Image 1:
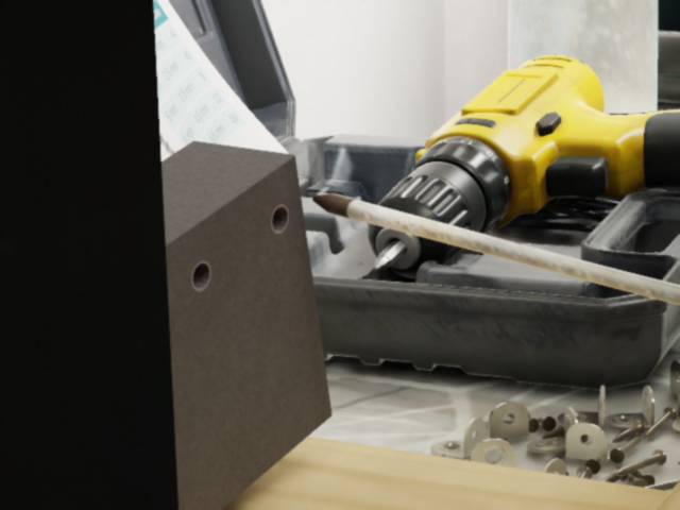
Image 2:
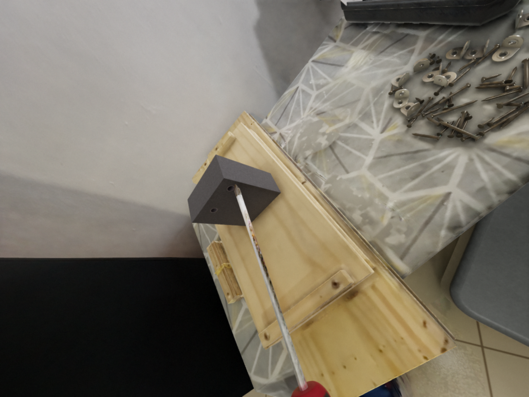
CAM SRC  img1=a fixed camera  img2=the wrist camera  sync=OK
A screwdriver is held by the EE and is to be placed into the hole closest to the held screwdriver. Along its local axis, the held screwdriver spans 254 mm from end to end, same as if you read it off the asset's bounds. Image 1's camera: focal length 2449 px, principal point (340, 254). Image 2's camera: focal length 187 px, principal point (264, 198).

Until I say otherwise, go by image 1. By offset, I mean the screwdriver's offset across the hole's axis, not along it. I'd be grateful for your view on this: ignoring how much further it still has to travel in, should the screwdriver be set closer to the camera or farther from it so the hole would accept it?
closer
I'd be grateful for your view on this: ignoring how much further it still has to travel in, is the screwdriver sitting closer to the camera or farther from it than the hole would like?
farther
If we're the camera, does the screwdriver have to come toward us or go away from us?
toward us
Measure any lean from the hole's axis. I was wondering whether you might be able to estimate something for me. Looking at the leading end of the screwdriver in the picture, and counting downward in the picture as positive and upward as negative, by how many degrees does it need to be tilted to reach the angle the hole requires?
+4°
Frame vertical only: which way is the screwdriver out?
Toward the top
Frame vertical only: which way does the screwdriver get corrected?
Toward the bottom
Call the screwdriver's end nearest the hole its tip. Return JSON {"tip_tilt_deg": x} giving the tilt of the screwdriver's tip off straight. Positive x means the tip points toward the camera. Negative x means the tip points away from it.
{"tip_tilt_deg": -2}
